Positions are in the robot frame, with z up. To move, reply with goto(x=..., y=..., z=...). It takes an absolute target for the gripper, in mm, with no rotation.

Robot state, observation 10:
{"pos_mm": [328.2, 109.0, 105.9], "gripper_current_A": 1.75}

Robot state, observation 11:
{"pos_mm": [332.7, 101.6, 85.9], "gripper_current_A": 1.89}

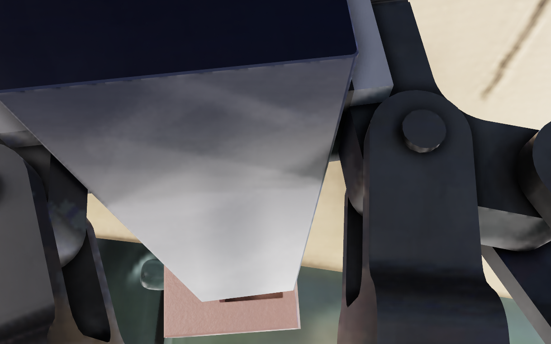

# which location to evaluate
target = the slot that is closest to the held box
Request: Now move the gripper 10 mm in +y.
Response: goto(x=332.7, y=111.6, z=85.9)
